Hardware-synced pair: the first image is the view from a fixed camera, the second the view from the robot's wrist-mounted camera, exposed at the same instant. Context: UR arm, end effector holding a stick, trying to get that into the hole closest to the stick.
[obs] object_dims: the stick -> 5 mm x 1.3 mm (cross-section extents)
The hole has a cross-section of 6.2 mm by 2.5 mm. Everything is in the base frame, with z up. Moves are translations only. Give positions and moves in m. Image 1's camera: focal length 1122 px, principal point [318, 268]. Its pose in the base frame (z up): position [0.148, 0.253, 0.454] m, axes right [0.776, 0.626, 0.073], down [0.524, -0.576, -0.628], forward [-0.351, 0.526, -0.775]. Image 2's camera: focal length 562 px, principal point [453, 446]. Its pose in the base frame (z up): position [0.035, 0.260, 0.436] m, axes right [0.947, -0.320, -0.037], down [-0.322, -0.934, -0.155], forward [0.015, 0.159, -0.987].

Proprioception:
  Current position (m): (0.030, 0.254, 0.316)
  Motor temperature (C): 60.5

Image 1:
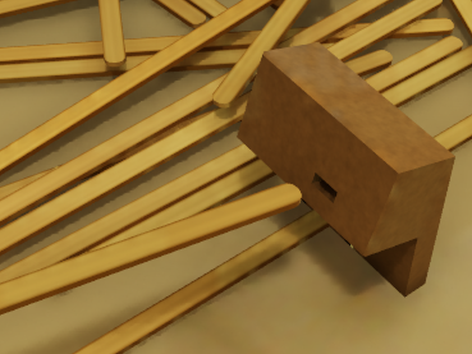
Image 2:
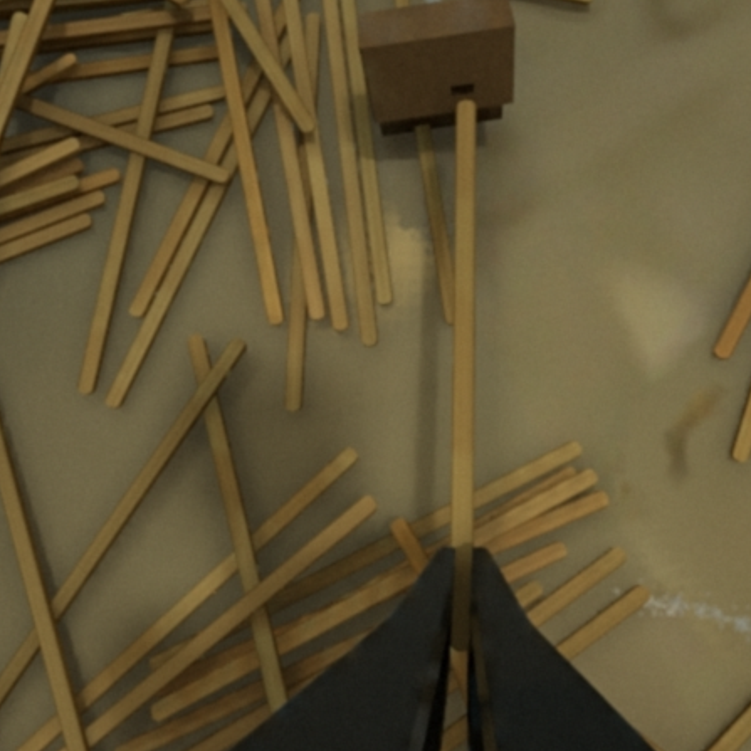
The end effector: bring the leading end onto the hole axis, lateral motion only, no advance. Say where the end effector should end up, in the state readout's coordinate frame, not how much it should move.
(0.030, 0.254, 0.315)

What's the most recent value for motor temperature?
60.5 C
